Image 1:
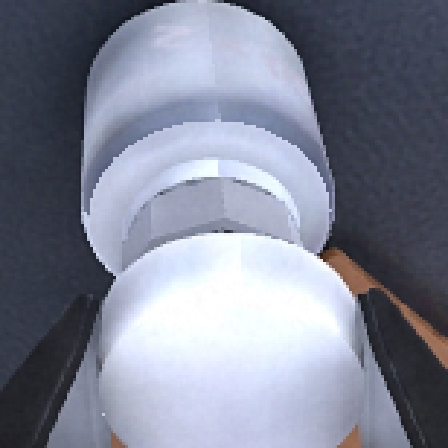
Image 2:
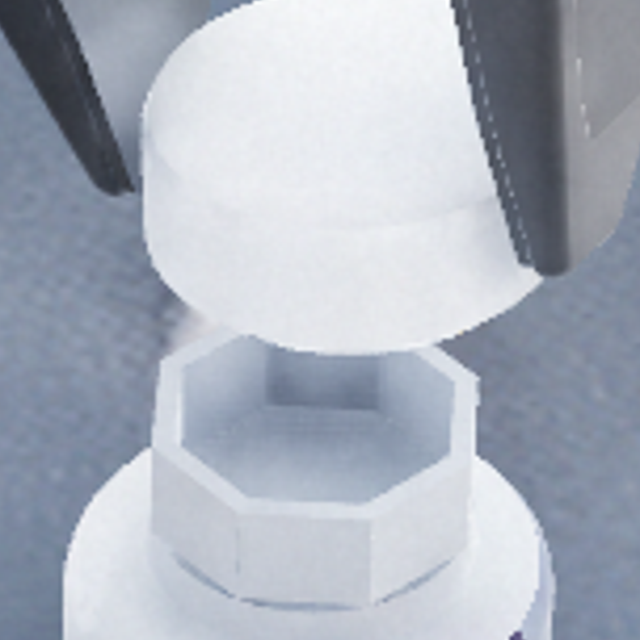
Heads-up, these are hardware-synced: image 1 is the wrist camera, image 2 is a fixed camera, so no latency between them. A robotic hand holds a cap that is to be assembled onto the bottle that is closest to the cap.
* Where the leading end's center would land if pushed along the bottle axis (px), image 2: (353, 365)
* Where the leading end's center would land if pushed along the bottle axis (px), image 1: (222, 257)
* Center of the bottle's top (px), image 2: (314, 410)
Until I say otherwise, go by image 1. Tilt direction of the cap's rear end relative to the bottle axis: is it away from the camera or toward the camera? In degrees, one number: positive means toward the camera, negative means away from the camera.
2
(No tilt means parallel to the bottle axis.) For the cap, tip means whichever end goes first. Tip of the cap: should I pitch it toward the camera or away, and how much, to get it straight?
Toward, 2°
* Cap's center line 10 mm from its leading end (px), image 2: (353, 113)
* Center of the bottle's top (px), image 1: (217, 291)
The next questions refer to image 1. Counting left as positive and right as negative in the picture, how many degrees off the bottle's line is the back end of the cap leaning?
3°
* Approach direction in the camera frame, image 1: [-0.14, -0.47, 0.87]
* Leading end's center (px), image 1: (229, 324)
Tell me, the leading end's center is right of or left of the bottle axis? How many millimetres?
Right, 1.0 mm
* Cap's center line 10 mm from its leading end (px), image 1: (231, 392)
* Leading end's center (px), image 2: (357, 239)
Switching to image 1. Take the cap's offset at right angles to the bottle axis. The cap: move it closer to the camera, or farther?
Farther
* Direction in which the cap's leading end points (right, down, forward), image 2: [0.01, 0.78, 0.62]
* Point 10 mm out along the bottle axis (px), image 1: (223, 353)
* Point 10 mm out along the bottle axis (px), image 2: (317, 293)
